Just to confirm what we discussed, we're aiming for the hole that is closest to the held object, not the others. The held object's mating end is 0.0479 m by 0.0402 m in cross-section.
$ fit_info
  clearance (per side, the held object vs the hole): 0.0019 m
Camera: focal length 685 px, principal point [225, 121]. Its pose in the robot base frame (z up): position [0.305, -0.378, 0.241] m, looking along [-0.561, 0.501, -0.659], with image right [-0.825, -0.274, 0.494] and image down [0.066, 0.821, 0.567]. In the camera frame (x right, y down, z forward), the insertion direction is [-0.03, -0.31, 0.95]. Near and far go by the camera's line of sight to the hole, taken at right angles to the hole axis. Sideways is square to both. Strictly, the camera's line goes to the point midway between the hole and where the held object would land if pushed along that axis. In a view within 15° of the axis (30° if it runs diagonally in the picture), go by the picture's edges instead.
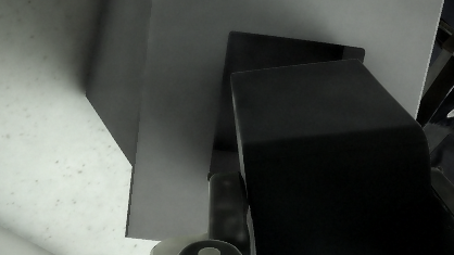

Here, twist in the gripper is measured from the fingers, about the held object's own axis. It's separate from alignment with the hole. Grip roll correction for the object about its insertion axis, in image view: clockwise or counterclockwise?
clockwise
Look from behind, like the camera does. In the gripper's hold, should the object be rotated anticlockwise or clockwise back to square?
It should be rotated clockwise by 6 degrees.
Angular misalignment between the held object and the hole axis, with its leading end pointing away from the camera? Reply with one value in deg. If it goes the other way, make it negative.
0
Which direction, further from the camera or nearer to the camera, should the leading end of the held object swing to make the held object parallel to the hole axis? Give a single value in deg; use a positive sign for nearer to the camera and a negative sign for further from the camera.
0
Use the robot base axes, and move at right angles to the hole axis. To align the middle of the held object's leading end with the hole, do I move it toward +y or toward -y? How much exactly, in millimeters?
-y, 3.0 mm
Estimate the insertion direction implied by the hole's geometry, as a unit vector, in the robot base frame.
[-0.53, 0.22, -0.82]
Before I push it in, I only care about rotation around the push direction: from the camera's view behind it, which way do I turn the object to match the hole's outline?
Clockwise
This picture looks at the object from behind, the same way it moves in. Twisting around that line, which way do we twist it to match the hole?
Clockwise.
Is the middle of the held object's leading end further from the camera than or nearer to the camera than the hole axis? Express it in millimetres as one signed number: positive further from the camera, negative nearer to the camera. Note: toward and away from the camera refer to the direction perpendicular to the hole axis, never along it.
5.6
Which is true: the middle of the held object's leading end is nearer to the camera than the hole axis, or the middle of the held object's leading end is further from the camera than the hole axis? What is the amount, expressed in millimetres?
further, 5.6 mm
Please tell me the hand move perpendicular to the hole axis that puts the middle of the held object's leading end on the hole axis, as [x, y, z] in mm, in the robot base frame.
[3.9, -3.0, -3.4]
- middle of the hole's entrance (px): [284, 116]
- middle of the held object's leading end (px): [297, 131]
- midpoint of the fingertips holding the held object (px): [324, 206]
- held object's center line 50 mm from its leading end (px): [323, 194]
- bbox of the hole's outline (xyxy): [207, 30, 366, 195]
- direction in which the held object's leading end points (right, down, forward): [-0.03, -0.32, 0.95]
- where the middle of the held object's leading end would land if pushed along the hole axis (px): [296, 128]
